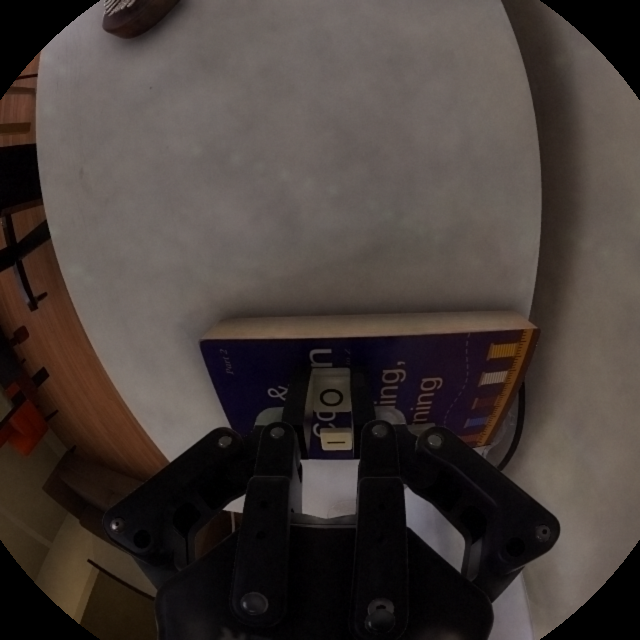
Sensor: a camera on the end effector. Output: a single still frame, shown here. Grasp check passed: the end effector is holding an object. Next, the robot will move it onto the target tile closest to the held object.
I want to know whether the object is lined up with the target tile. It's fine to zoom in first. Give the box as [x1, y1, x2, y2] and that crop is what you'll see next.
[300, 330, 400, 430]
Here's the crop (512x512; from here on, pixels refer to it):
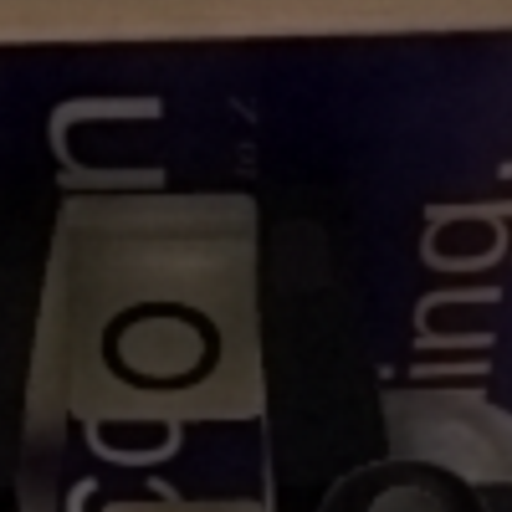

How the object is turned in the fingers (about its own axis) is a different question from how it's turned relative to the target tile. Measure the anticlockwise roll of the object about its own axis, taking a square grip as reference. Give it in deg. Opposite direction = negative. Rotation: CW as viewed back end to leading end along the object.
0.6

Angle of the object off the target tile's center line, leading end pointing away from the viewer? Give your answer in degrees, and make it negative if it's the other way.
9.6

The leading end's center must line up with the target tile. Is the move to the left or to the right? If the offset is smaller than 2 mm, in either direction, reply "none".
none

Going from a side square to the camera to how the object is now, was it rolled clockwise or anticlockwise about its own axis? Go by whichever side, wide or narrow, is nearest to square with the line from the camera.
anticlockwise

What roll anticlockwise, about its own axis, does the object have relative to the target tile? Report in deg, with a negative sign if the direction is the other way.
0.0

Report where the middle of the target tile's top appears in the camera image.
(161, 295)

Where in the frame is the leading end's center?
(163, 322)

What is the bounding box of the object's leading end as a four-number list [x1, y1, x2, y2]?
[59, 237, 260, 400]

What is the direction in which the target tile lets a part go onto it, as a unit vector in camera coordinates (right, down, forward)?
[0.07, -0.47, 0.88]

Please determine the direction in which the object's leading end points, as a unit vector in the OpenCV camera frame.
[0.07, -0.31, 0.95]

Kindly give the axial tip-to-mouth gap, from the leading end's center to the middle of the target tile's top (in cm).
0.2 cm

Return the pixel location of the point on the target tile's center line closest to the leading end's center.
(160, 308)

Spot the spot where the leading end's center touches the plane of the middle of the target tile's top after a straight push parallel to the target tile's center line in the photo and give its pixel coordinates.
(163, 310)

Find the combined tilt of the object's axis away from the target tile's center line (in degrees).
9.6°
